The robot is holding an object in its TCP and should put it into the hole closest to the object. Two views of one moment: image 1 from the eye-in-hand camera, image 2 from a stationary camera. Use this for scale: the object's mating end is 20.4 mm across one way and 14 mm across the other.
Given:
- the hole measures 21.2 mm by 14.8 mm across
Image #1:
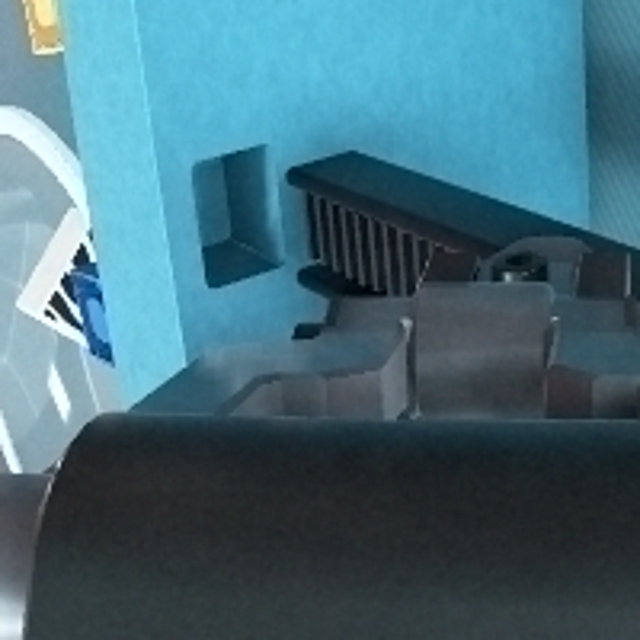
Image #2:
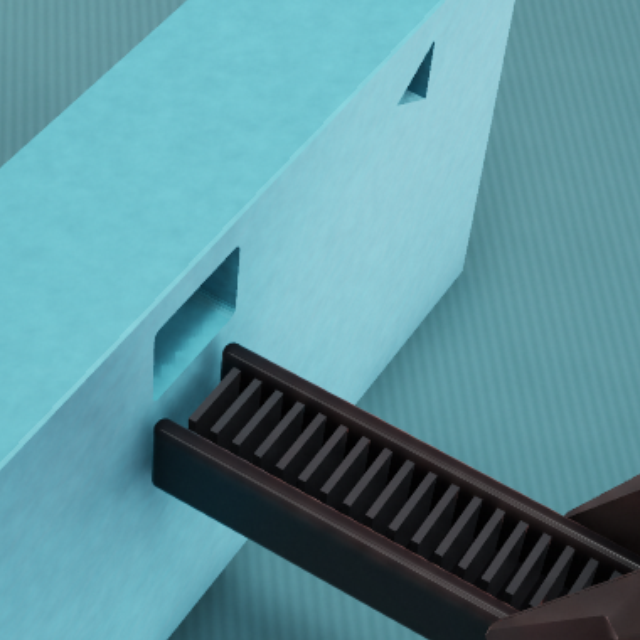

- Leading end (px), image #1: (323, 216)
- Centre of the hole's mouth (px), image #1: (239, 216)
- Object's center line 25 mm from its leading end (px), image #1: (416, 256)
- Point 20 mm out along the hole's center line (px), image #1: (306, 248)
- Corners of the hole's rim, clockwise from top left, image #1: (189, 164), (272, 141), (286, 265), (207, 291)
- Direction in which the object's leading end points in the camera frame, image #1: [-0.57, -0.26, 0.78]
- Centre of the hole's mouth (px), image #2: (196, 323)
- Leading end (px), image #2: (189, 410)
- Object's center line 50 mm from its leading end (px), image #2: (493, 576)
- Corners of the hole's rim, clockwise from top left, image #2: (240, 242), (235, 313), (152, 405), (154, 334)
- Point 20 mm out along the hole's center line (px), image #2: (318, 386)
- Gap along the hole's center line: 1.7 mm
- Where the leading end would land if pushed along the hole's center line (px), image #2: (179, 405)
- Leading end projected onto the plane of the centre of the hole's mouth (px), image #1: (318, 214)
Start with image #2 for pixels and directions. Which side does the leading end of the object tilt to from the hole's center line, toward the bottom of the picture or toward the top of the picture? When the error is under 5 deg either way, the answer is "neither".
neither
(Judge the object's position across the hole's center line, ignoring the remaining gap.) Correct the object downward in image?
No
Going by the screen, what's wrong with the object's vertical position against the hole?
It's low
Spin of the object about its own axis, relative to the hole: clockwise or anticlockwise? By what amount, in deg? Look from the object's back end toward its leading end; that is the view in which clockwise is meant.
0 deg
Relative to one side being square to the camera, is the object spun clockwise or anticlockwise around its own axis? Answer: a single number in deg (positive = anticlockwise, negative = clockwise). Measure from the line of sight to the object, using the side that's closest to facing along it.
-35
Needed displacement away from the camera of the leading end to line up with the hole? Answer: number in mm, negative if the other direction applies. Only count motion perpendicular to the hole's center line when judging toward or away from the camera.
-9.5
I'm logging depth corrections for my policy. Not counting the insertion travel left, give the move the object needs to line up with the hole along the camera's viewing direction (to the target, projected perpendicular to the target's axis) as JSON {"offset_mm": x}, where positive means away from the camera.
{"offset_mm": -9.5}
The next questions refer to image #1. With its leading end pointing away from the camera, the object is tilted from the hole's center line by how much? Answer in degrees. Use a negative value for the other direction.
-1
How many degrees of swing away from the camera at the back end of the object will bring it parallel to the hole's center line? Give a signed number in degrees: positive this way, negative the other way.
-1
